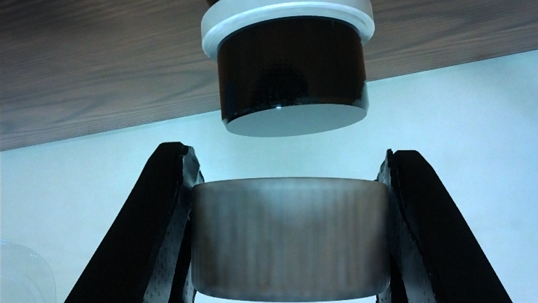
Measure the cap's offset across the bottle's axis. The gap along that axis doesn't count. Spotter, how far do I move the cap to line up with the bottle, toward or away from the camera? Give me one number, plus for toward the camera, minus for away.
-4.4 mm
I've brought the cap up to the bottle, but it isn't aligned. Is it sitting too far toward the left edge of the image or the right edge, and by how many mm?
The left edge, 2.2 mm
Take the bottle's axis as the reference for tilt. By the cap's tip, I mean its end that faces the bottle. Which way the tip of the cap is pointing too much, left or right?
It points too much to the right.
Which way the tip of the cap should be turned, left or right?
It should be turned to the left.
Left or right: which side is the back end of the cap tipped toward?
Left
